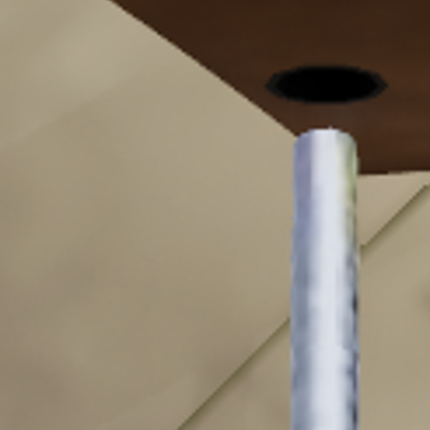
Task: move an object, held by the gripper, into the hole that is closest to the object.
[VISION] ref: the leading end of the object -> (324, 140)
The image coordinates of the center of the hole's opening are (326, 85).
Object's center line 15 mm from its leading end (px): (325, 279)
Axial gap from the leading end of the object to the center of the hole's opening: 3 mm
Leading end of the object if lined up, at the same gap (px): (326, 116)
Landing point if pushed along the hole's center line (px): (324, 111)
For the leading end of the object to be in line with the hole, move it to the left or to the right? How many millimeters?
0 mm
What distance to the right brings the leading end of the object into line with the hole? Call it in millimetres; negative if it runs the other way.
0
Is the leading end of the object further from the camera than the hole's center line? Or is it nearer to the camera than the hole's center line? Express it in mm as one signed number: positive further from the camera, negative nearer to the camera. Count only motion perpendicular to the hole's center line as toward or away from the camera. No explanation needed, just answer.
8
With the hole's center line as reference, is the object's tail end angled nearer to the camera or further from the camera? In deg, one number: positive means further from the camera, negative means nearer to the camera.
-11
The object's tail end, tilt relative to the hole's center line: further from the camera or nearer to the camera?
Nearer
